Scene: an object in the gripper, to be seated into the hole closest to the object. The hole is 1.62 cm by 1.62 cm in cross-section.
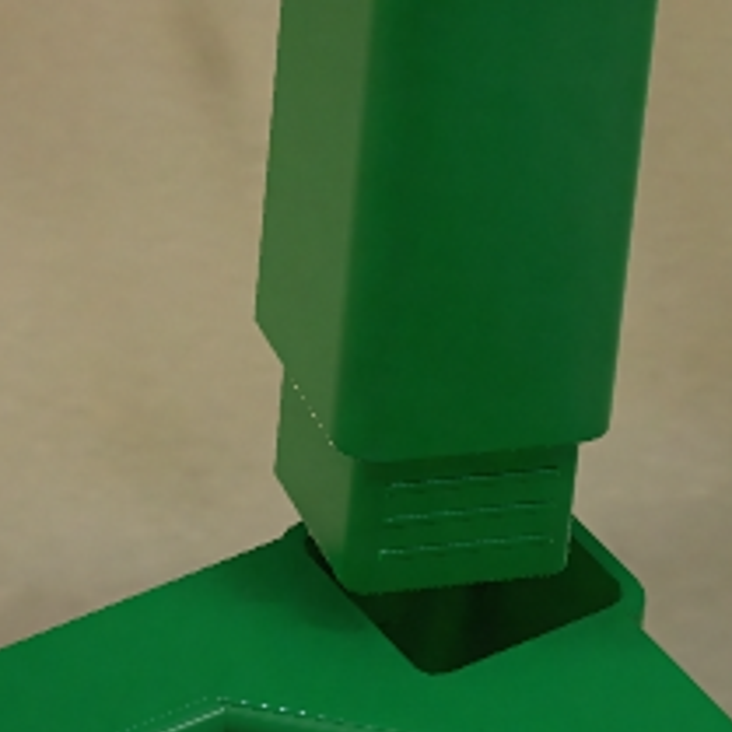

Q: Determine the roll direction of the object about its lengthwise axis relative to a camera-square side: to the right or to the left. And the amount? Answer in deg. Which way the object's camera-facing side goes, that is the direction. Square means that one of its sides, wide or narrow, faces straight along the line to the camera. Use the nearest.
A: Right, 21.9 degrees
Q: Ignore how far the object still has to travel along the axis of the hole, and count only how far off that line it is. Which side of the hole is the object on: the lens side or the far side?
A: the far side
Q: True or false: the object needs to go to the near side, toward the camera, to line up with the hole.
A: True
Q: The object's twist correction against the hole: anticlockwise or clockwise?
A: The twist correction is anticlockwise.
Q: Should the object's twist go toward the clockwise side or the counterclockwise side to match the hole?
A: counterclockwise
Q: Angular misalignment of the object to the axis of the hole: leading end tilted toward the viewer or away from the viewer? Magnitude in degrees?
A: Toward, 10.1 degrees
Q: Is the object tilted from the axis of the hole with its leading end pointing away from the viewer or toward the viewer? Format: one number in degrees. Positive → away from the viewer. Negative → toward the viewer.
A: -10.1
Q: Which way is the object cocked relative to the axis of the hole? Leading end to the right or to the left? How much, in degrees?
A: Left, 1.7 degrees
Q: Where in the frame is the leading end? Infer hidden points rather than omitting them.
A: (422, 524)
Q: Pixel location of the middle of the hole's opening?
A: (463, 567)
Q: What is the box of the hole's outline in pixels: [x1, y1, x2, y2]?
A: [294, 458, 632, 679]
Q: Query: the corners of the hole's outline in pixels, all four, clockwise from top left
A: (294, 538), (496, 458), (632, 596), (428, 679)
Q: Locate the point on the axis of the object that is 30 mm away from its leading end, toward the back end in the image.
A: (462, 125)
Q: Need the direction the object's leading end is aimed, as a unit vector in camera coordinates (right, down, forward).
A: [-0.12, 0.85, 0.52]
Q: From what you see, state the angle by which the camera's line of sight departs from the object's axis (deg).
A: 59.0 degrees
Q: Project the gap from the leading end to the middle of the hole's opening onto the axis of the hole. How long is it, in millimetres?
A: 2.5 mm
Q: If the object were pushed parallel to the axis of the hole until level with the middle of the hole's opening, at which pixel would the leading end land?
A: (420, 553)
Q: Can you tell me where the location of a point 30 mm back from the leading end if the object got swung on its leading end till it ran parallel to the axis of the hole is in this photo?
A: (445, 169)
